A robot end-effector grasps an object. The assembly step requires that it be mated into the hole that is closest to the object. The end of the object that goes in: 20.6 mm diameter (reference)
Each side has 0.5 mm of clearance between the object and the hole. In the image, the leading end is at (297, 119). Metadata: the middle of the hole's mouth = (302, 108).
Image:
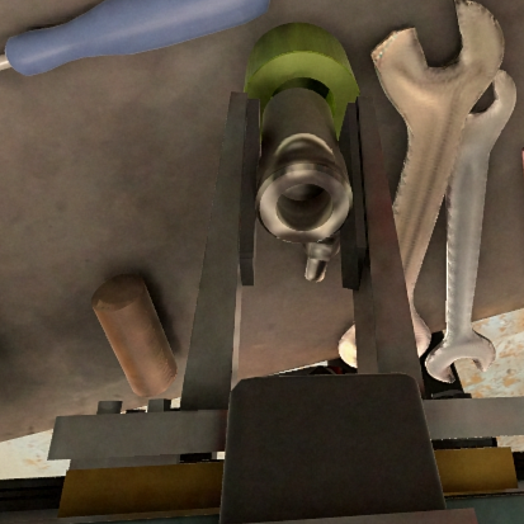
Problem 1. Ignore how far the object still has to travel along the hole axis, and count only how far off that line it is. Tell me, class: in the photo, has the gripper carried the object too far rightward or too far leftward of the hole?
It has carried it too far leftward.
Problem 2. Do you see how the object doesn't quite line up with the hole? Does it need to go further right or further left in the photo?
It needs to go further right.
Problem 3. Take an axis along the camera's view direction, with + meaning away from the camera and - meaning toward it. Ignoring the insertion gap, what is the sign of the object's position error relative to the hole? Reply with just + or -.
-
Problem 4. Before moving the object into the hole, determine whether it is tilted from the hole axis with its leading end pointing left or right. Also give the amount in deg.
left, 0.2 deg
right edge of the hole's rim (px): (335, 105)
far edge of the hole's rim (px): (305, 137)
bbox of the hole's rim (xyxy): [268, 77, 335, 137]
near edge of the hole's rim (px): (299, 77)
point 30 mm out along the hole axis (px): (307, 155)
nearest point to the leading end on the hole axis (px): (304, 129)
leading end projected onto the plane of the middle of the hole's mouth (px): (295, 99)
